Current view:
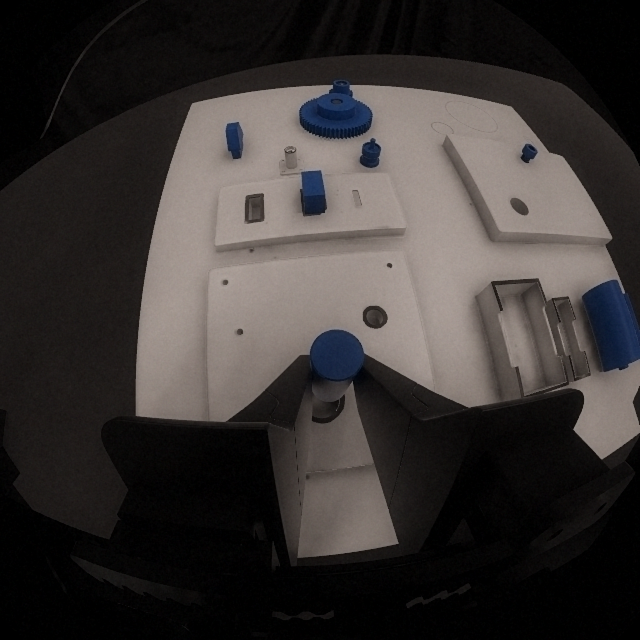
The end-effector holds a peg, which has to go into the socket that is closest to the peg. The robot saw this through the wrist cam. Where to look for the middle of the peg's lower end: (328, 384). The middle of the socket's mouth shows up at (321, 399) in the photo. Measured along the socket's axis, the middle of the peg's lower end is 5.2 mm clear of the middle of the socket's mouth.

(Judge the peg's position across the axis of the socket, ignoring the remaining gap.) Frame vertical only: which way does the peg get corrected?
Toward the bottom
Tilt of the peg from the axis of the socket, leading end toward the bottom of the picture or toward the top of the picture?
down
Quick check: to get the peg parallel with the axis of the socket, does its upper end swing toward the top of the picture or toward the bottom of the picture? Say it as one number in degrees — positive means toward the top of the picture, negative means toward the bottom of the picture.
-2.5
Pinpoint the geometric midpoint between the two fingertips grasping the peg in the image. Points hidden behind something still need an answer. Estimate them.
(328, 367)
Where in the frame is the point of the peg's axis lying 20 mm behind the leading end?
(331, 375)
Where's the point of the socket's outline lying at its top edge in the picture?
(321, 381)
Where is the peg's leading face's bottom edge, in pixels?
(329, 402)
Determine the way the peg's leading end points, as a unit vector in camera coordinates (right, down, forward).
[-0.02, 0.38, 0.92]
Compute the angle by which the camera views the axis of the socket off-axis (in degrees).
4.9
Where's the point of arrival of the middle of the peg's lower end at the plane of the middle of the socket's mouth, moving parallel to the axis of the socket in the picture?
(328, 386)
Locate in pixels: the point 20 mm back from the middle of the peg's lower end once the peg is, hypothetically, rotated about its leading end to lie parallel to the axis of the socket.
(330, 377)
